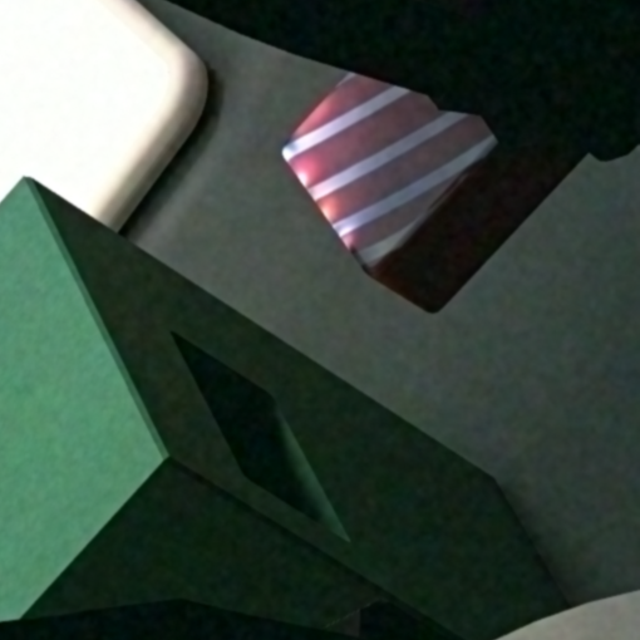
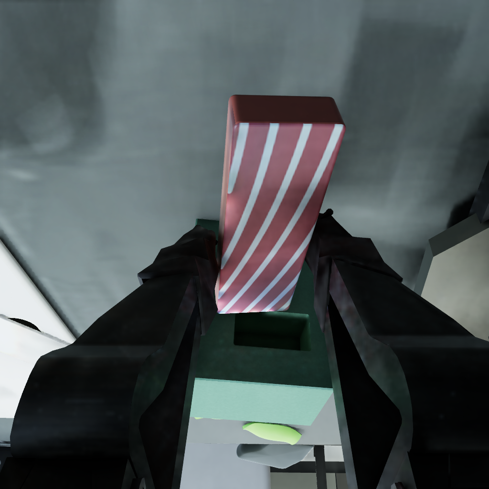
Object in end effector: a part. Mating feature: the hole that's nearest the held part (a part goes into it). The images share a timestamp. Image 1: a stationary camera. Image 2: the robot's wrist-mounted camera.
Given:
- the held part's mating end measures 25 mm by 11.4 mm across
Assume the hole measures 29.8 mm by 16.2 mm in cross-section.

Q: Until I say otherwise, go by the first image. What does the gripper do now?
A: Turn the part 9 deg clockwise, as seen from its tail end. Move the part 7.0 mm to the right and 8.4 mm toward the viewer. Then guide it straight in.
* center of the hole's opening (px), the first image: [258, 434]
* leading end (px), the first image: [354, 233]
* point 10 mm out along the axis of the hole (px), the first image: [319, 368]
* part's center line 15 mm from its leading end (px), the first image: [446, 134]
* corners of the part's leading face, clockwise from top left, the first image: [275, 148], [341, 190], [434, 321], [367, 279]
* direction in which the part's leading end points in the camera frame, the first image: [-0.65, 0.72, 0.25]
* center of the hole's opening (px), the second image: [272, 329]
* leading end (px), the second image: [250, 298]
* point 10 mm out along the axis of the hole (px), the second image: [276, 316]
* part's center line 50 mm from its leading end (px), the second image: [271, 194]
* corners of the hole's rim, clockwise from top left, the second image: [235, 307], [309, 314], [311, 351], [233, 345]
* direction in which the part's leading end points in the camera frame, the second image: [-0.09, 0.64, 0.76]
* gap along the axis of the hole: 21.7 mm
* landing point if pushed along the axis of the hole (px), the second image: [244, 329]
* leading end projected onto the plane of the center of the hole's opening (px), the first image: [224, 377]
